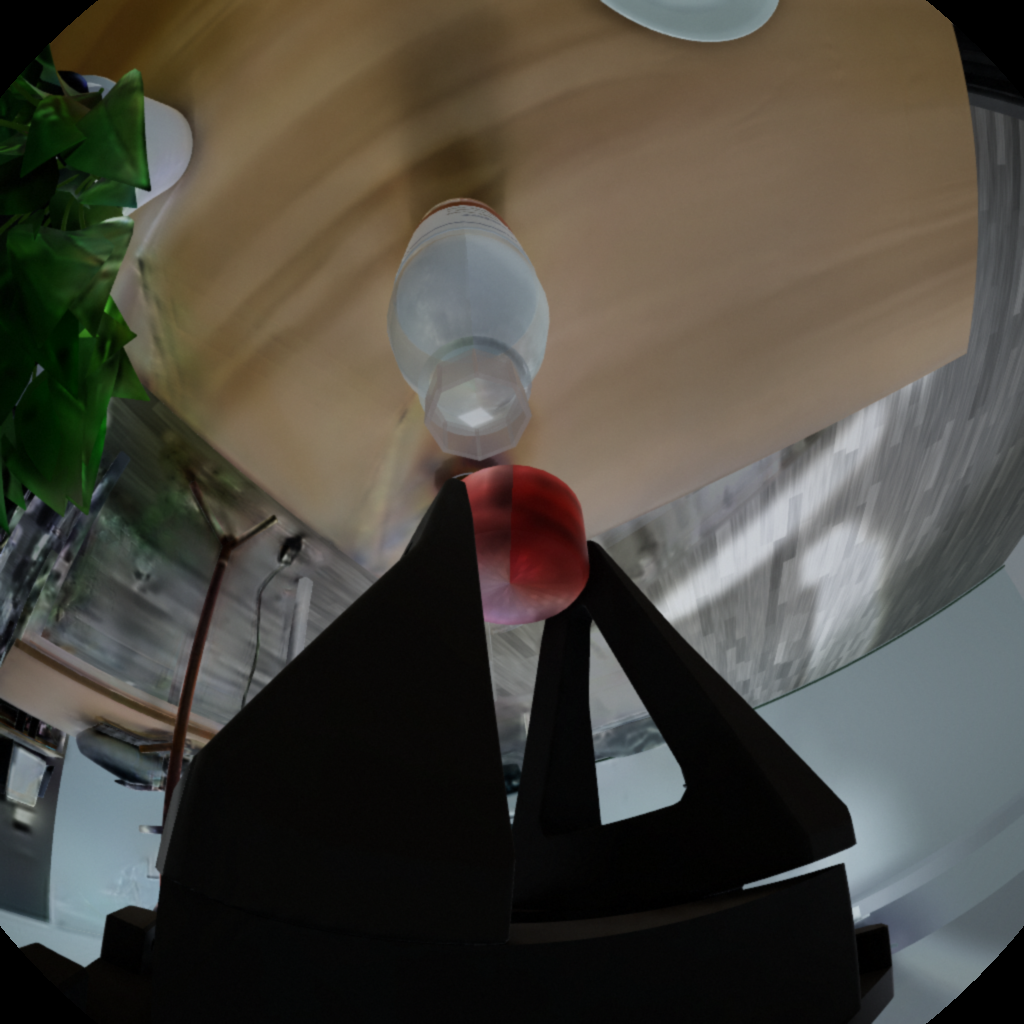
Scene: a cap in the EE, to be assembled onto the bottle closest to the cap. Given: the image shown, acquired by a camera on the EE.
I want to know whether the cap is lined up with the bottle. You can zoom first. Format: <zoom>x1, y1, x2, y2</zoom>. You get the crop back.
<zoom>320, 240, 720, 640</zoom>
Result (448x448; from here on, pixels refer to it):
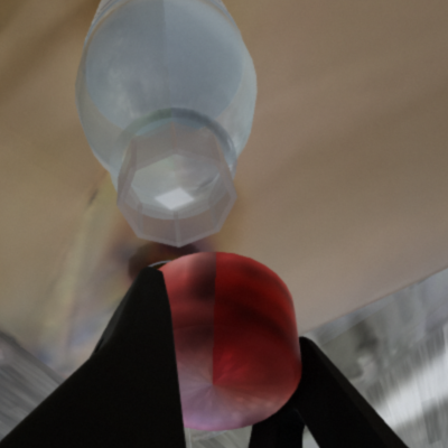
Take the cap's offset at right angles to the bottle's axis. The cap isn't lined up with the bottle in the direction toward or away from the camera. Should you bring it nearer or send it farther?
Nearer
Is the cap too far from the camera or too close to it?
Too far from the camera, by 10.5 mm.
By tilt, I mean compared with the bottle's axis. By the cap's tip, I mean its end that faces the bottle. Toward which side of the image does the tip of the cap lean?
Right
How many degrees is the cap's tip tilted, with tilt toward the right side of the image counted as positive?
8°
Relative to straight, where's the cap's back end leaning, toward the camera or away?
It's leaning toward the camera.
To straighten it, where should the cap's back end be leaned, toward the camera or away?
It should be leaned away from the camera.
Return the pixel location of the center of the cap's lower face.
(215, 317)
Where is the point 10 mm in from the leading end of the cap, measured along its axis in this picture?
(214, 355)
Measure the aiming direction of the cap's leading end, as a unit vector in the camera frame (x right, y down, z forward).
[0.02, -0.67, 0.74]
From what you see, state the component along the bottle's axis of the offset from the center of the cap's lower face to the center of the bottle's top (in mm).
27.1
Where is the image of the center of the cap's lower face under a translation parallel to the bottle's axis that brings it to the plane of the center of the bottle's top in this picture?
(201, 233)
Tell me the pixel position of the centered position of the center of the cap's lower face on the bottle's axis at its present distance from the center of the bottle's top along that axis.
(186, 283)
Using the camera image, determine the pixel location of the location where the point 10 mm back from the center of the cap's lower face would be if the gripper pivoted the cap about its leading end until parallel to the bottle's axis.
(221, 357)
